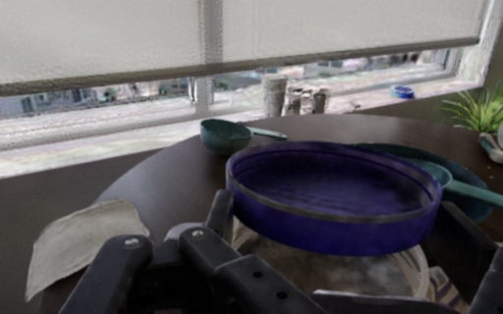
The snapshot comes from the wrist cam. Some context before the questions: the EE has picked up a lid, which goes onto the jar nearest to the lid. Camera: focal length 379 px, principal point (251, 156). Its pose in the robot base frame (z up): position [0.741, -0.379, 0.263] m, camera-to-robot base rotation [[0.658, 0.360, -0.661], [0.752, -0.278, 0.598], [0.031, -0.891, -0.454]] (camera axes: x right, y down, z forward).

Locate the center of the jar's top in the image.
(322, 243)
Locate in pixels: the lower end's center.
(325, 202)
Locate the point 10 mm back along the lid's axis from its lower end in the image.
(327, 182)
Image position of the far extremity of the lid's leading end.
(330, 170)
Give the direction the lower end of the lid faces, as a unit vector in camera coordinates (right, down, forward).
[-0.05, 0.95, 0.31]
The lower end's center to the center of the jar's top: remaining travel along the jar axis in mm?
14.4 mm
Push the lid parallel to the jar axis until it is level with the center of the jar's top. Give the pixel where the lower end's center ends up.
(321, 227)
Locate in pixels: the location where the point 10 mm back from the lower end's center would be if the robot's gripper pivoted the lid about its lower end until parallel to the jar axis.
(327, 183)
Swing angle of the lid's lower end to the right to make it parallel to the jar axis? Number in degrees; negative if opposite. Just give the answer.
-1
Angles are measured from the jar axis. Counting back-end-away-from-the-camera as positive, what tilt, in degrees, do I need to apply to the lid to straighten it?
-9 degrees
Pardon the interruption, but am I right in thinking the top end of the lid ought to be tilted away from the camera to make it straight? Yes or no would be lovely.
No
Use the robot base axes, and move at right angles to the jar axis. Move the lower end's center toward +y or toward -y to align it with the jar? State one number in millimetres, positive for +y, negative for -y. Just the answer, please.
-9.1
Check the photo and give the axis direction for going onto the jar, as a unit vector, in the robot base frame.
[0.00, 0.00, -1.00]
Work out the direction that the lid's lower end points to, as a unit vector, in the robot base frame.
[0.10, -0.11, -0.99]
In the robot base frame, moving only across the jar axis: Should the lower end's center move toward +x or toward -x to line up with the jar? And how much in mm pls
7.8 mm +x
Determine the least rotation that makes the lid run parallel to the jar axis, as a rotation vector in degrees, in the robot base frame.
[6, 6, 0]
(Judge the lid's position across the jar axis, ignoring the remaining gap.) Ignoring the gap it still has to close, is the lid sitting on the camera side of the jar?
No
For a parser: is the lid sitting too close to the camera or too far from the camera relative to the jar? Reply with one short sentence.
It is too far from the camera.
